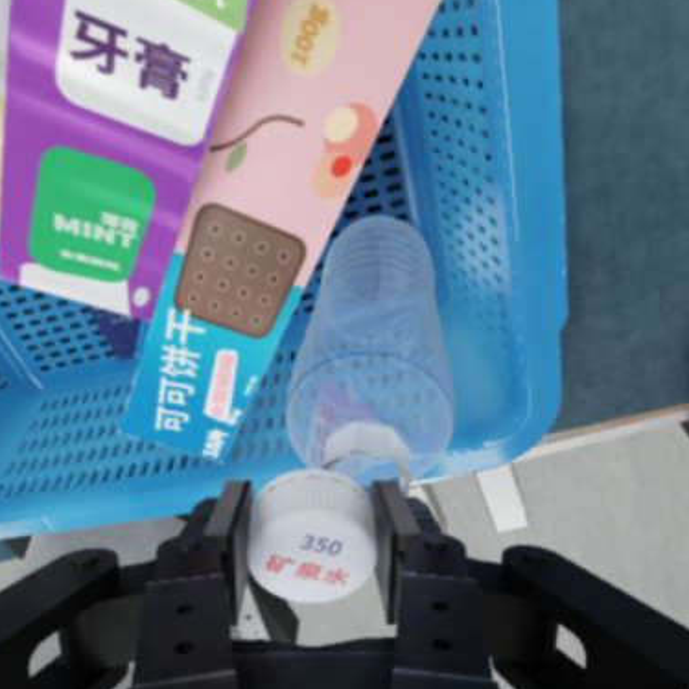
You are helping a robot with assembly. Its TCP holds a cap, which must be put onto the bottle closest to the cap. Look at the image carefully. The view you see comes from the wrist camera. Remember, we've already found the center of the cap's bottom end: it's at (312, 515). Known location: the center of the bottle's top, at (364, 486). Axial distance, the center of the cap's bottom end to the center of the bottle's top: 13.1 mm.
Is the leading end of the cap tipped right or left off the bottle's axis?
Left
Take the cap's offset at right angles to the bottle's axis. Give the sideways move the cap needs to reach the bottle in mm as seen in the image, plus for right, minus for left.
+13.7 mm
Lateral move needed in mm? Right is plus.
13.7 mm
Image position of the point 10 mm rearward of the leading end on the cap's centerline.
(312, 542)
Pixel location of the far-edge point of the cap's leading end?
(309, 557)
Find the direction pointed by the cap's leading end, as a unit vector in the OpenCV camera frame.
[-0.04, -0.57, 0.82]
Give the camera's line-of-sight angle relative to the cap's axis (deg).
43
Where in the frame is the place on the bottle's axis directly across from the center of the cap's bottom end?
(362, 518)
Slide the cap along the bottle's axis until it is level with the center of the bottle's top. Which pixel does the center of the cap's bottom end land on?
(317, 483)
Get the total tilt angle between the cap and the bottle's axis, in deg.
7
